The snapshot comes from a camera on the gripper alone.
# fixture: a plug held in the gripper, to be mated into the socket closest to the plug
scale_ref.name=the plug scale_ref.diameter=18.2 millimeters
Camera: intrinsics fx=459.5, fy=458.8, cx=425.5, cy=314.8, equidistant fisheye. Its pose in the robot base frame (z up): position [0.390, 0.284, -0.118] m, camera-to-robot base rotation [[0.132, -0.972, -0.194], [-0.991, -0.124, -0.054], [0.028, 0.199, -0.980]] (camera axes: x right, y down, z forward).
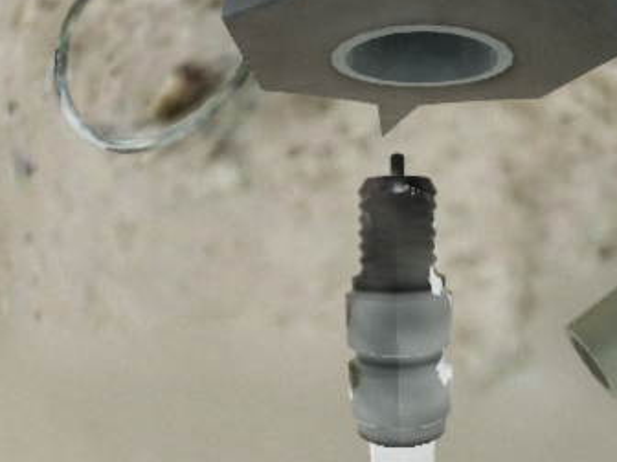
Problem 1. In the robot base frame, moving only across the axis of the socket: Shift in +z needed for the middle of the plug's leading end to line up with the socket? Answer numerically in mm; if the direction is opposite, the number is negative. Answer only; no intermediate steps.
12

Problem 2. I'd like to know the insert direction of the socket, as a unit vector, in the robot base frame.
[0.99, 0.14, 0.00]

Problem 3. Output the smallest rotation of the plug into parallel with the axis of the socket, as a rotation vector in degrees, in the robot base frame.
[0, 0, 0]

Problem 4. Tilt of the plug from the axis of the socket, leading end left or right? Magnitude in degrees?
0°

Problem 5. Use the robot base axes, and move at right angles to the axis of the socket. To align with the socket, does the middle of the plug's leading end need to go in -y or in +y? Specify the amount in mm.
-y, 4 mm

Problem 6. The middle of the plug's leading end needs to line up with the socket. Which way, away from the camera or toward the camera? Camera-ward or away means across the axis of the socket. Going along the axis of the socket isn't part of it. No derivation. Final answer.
Toward

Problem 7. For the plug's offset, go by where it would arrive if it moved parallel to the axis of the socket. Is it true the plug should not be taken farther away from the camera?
Yes

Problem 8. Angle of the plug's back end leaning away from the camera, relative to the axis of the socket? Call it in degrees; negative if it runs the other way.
0
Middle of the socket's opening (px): (422, 60)
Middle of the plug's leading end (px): (397, 152)
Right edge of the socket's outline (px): (498, 63)
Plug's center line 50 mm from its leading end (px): (401, 433)
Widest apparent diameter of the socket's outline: 154 px
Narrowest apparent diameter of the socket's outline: 52 px
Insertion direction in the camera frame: [-0.01, -0.98, -0.20]
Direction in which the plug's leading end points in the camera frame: [0.00, -0.98, -0.20]
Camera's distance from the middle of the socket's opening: 7.0 cm
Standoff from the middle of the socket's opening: 12 mm
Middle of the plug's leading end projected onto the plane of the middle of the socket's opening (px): (397, 83)
